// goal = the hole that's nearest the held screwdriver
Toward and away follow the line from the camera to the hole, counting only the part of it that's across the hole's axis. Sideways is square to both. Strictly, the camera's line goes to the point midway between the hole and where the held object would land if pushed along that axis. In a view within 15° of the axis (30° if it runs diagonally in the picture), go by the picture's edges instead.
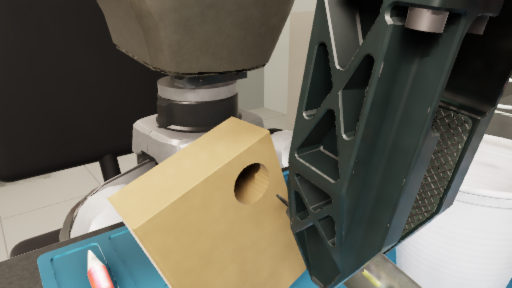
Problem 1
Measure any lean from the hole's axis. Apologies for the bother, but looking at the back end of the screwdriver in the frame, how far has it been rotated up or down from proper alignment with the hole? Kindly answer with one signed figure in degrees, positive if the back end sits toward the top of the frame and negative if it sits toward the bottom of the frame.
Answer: -9°

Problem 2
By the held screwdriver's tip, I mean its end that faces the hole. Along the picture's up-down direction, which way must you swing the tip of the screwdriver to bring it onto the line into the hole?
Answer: Downward

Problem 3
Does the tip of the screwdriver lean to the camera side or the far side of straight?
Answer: It leans to the camera side, by 9°.

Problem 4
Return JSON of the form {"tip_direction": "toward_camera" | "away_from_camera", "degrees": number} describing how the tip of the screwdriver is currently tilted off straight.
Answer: {"tip_direction": "toward_camera", "degrees": 9}

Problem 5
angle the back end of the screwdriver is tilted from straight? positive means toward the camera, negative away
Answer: -9°

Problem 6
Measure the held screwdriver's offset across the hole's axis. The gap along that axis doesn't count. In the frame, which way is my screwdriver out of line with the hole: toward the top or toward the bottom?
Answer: top

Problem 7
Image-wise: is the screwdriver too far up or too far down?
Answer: Too far up

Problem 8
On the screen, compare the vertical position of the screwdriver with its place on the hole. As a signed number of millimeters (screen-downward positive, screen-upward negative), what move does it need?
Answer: +1.0 mm

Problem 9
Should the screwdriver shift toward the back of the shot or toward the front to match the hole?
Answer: Toward the front
